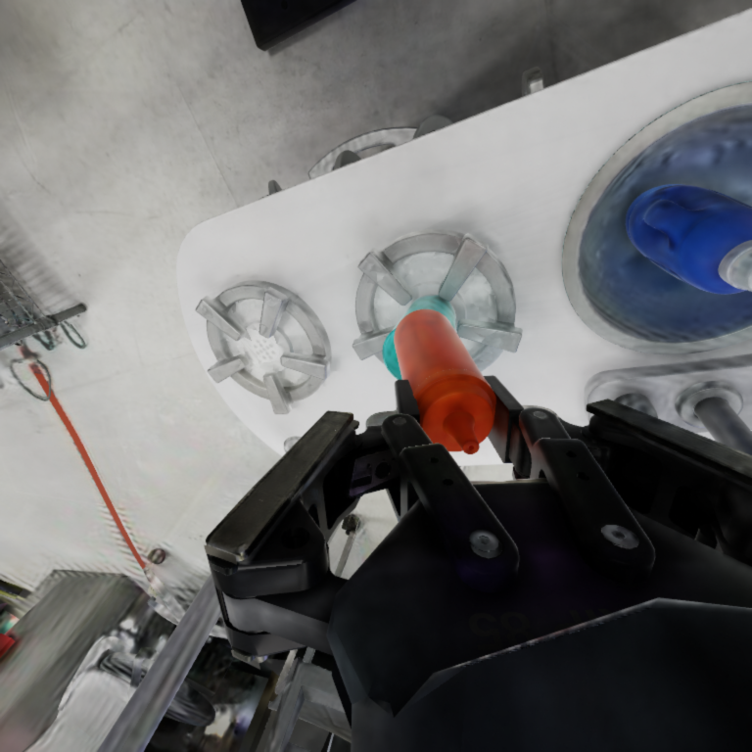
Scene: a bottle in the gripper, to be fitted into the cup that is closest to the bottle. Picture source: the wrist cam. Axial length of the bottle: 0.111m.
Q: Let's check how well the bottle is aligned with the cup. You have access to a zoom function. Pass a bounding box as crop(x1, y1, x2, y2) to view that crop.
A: crop(270, 210, 610, 550)
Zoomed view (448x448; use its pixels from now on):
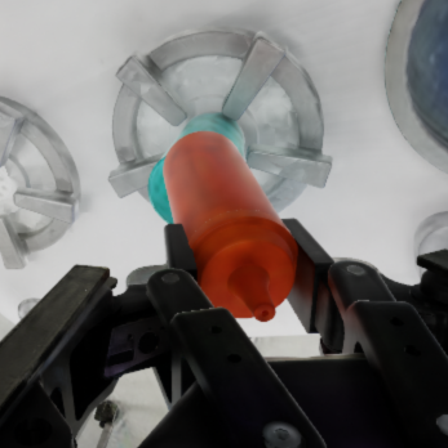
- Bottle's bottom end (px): x=201, y=168
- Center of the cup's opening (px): x=193, y=193
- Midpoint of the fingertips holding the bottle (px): x=228, y=246
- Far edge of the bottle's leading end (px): x=191, y=203
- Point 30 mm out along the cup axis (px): x=182, y=225
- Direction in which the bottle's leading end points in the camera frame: [-0.03, -0.42, 0.91]
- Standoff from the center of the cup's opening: 15.7 mm
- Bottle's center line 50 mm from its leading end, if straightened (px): x=179, y=227
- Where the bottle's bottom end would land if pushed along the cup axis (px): x=207, y=153
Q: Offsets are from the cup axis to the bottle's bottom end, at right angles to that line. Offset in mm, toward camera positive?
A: 23.6 mm
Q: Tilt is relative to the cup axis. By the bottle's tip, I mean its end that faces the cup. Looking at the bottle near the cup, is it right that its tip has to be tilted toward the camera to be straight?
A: Yes
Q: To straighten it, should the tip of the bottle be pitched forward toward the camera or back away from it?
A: The tip should be pitched forward toward the camera.
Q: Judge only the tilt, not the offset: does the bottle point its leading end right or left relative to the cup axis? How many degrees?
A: Left, 14°
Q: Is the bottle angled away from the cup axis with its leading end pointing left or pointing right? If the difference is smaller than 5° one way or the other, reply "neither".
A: Left
